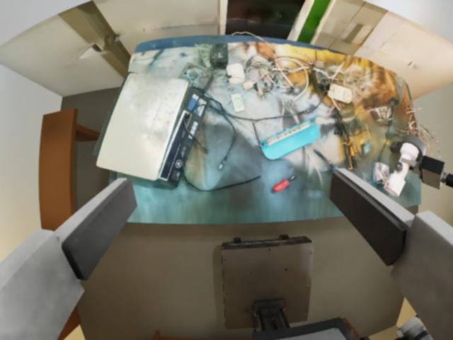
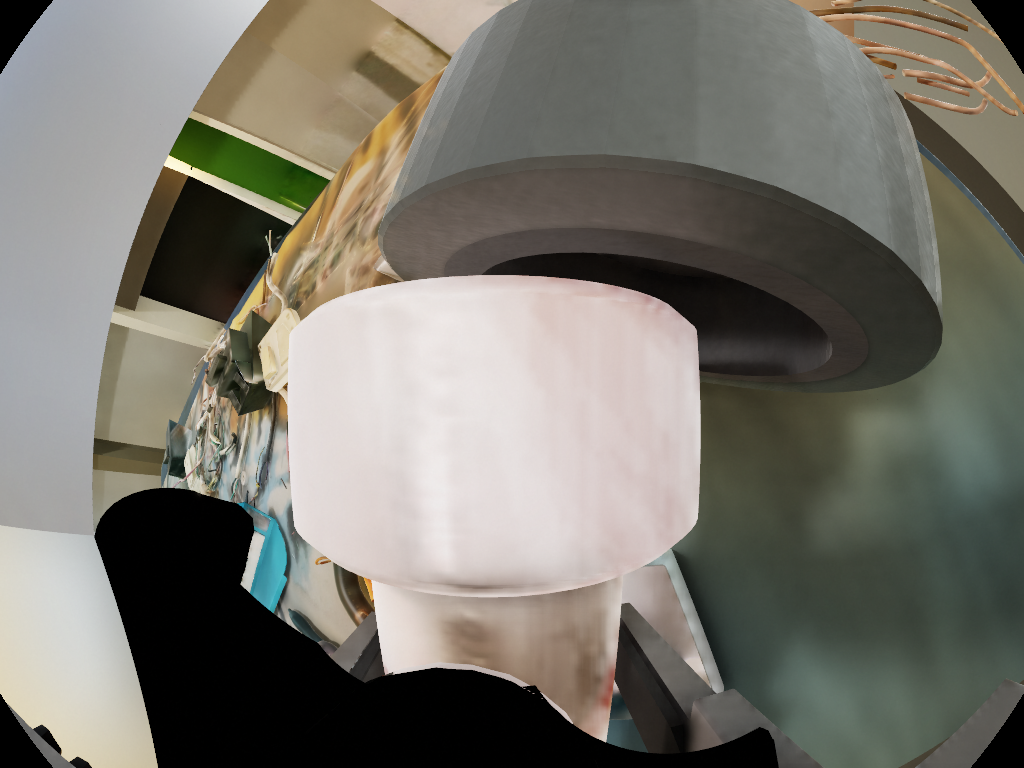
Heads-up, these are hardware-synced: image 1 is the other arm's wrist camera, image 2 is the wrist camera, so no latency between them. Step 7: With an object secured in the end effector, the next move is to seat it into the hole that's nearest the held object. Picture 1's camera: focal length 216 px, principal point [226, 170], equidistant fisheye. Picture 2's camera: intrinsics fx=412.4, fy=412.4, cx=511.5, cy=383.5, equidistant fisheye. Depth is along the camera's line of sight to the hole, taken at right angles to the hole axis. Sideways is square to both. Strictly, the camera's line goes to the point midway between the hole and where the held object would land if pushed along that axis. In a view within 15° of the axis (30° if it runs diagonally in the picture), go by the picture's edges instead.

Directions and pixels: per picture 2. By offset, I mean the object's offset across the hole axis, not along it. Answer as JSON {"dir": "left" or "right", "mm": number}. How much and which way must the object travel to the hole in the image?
{"dir": "right", "mm": 30.6}

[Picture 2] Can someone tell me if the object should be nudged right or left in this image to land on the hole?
It should be nudged right.

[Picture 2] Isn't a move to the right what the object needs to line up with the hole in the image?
Yes

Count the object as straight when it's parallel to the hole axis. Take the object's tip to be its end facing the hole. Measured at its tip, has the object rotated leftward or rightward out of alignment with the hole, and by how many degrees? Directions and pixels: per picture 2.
Leftward, 14°

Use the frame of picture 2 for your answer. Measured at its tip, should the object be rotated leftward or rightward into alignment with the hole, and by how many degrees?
Rightward, 14°

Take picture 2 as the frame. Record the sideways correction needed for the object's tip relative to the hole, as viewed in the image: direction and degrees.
Right, 14°

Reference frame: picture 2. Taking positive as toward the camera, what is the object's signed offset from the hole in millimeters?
+8.4 mm

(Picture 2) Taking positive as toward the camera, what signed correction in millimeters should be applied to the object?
-8.4 mm

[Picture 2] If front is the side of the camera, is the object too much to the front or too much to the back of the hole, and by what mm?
Too much to the front, 8.4 mm.
